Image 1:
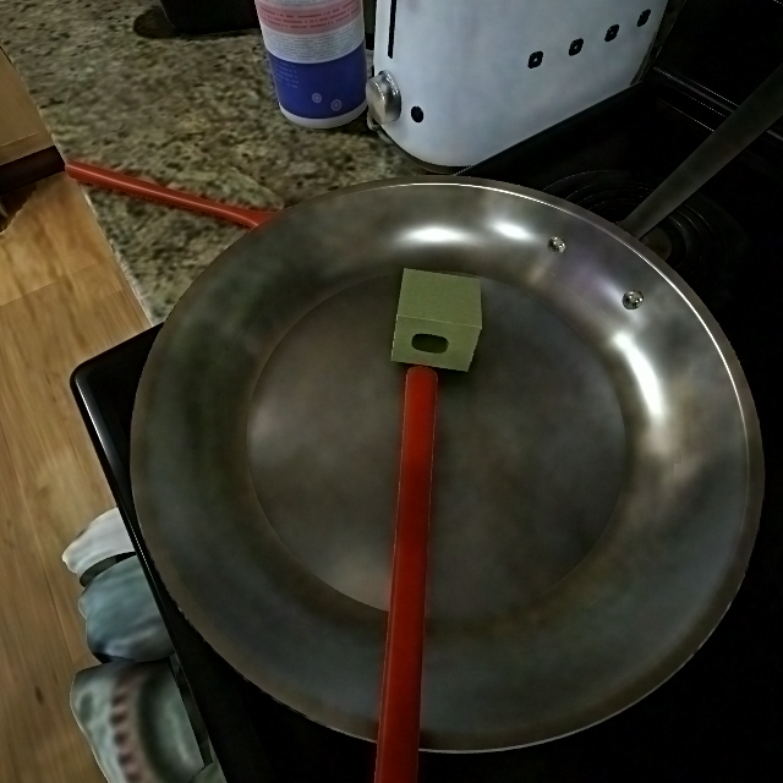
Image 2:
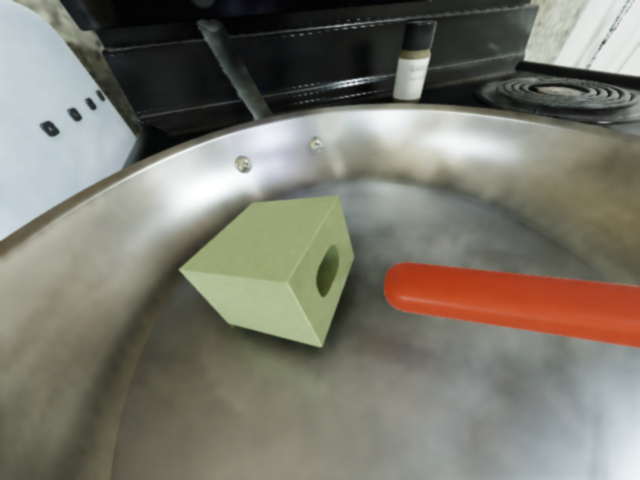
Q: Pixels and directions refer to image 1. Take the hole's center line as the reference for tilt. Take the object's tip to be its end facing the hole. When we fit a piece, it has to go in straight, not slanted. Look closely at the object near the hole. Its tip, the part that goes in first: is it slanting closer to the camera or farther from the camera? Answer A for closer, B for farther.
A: A
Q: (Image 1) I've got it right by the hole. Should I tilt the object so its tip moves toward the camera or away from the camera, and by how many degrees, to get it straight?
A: Tip away from the camera, 4°
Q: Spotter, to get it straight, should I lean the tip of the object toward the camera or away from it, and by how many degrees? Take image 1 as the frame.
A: Away from the camera, 4°
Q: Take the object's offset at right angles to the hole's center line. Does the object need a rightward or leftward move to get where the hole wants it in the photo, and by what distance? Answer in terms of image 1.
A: Rightward, 3.1 mm
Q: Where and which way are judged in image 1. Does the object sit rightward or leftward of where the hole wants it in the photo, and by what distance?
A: Leftward, 3.1 mm
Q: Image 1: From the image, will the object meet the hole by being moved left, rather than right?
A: No
